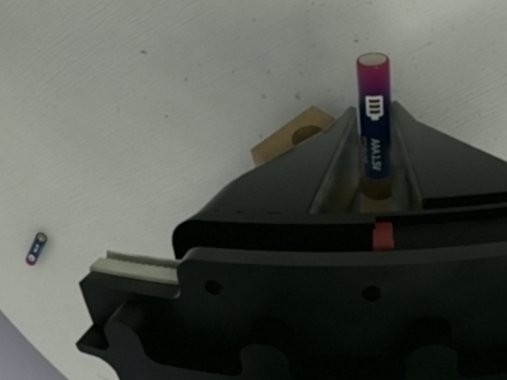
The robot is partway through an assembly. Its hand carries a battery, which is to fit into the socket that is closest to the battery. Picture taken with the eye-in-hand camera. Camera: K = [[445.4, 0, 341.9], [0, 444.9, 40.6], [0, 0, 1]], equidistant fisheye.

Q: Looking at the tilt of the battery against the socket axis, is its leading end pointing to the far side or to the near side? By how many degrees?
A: Near side, 10°
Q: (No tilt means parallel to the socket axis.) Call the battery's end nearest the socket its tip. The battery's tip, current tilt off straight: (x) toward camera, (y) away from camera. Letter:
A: x
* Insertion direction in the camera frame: [0.07, 0.82, 0.56]
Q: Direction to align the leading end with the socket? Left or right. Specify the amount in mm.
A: 0 mm
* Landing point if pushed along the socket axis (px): [378, 180]
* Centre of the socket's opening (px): [378, 184]
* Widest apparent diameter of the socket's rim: 39 px
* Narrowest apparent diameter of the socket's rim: 31 px
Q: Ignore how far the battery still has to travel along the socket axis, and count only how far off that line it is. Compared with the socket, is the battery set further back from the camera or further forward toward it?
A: Further back
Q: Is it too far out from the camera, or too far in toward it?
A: Too far out from the camera, 2 mm.
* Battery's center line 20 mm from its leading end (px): [376, 126]
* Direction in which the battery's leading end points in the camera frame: [0.08, 0.91, 0.41]
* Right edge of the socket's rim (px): [398, 183]
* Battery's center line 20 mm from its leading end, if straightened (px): [377, 134]
